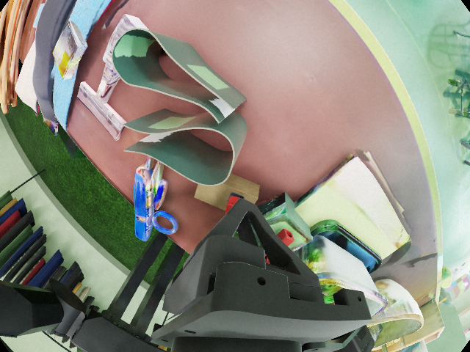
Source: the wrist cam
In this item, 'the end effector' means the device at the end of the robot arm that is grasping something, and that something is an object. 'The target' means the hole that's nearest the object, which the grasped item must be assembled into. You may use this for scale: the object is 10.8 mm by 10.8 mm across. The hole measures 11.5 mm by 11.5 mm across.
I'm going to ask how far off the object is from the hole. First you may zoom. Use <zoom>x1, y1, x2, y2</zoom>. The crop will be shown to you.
<zoom>210, 120, 310, 220</zoom>
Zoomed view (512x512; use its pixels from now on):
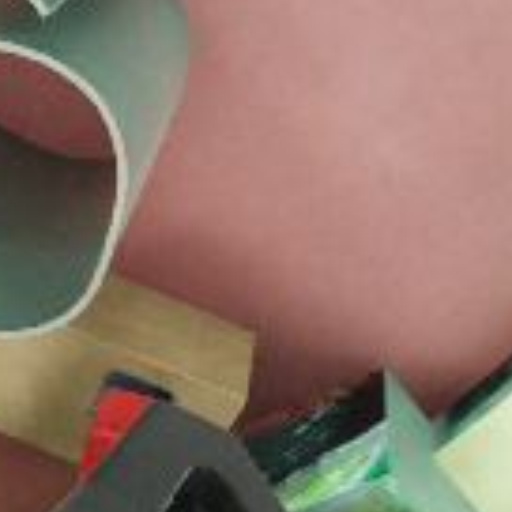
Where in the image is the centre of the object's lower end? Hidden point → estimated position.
(132, 420)
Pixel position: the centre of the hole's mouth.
(132, 409)
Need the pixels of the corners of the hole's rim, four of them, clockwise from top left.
(111, 368), (178, 396), (152, 448), (87, 421)
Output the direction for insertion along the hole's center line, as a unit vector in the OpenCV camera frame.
[0.18, -0.46, 0.87]
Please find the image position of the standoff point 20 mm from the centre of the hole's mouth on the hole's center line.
(108, 487)
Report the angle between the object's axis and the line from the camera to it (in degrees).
36 degrees
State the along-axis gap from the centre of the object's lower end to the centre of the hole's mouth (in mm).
8.0 mm
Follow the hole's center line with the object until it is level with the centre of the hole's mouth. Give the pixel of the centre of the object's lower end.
(140, 391)
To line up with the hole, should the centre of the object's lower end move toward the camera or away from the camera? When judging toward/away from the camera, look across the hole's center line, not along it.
away
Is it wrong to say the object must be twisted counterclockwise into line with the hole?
Yes
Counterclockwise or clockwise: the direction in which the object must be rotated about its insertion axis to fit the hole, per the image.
clockwise
